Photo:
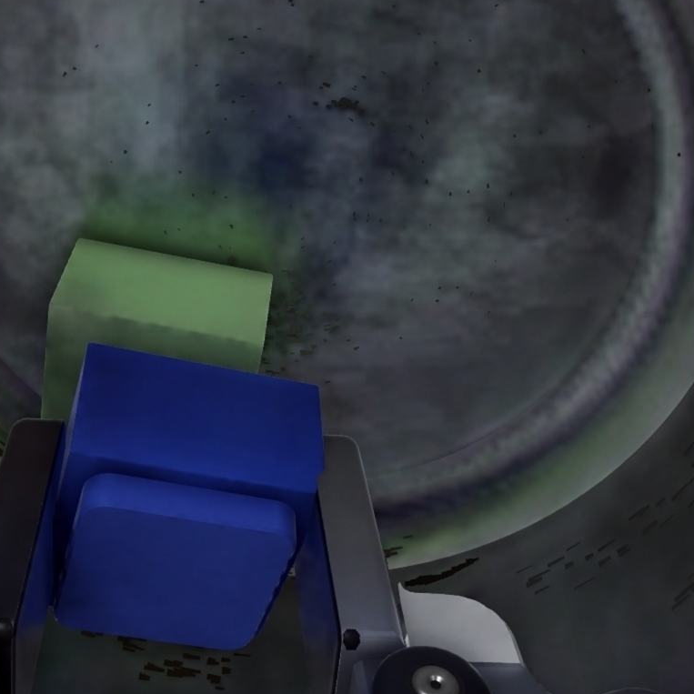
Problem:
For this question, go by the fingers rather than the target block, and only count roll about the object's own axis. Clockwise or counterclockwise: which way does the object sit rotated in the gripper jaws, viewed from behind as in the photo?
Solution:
Clockwise

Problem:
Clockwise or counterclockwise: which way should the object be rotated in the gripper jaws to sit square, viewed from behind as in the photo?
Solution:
Counterclockwise

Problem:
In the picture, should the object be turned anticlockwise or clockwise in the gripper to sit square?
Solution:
anticlockwise

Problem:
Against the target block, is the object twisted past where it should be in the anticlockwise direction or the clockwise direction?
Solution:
clockwise

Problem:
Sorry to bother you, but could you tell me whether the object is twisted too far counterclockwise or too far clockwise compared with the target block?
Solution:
Clockwise

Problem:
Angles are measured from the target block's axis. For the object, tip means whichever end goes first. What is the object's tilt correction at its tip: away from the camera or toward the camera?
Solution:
The tip needs 6.2° away from the camera.

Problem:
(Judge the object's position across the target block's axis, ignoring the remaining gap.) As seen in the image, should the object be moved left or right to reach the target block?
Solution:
Left

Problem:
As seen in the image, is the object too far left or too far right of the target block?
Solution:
Too far right

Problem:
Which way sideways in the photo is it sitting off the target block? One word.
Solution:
right

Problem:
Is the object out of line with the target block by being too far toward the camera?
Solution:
Yes

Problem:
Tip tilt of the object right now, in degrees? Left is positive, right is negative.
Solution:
+6.5°

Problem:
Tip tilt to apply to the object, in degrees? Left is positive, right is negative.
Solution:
-6.5°
